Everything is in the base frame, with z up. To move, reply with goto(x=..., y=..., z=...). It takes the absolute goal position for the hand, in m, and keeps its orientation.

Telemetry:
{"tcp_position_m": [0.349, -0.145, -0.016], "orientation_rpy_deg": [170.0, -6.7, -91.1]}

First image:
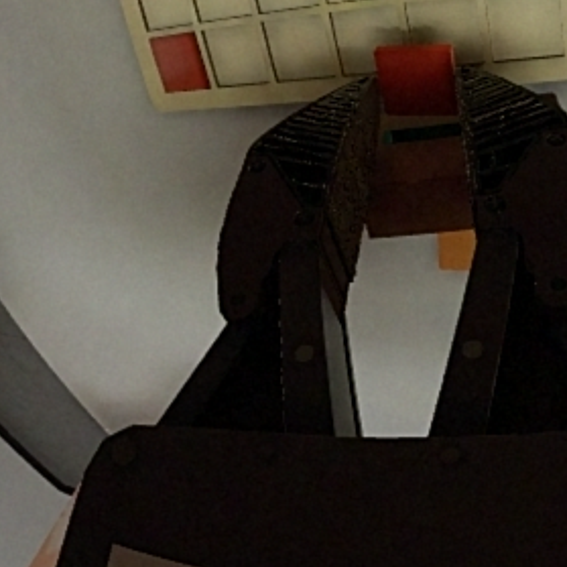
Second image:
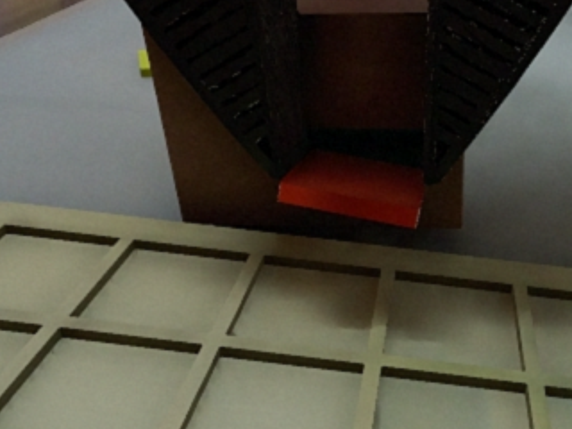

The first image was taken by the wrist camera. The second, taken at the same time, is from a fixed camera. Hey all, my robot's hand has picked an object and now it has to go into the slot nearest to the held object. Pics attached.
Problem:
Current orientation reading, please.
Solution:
[170.0, -6.7, -91.1]
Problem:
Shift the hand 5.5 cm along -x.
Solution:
goto(x=0.294, y=-0.145, z=-0.016)
